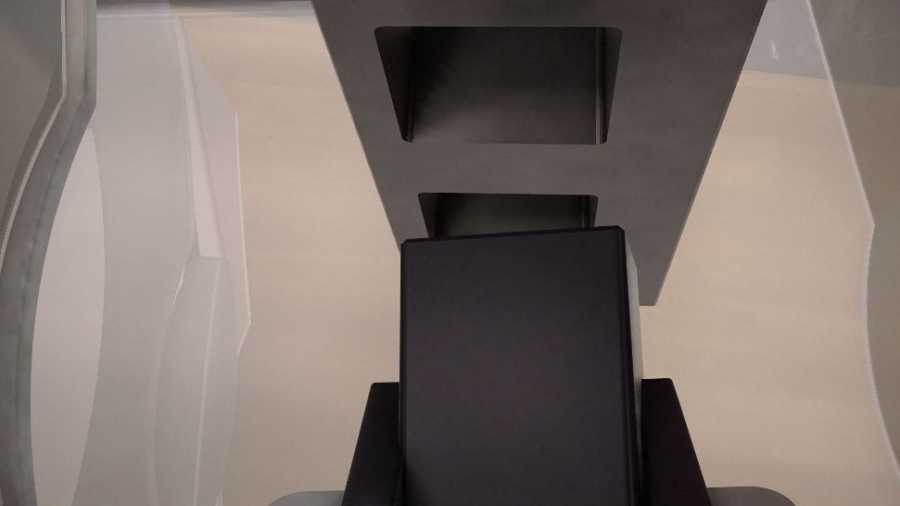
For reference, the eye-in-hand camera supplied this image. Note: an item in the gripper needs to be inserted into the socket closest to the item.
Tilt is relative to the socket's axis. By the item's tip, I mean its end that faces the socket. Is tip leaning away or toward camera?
toward

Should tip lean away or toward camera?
away

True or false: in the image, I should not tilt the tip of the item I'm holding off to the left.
True

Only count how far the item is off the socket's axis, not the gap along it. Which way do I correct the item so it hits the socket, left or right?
left

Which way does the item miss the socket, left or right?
right

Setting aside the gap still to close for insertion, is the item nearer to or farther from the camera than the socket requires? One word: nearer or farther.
farther

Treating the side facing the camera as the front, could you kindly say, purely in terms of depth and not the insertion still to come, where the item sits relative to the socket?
Behind it

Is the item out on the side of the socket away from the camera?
Yes
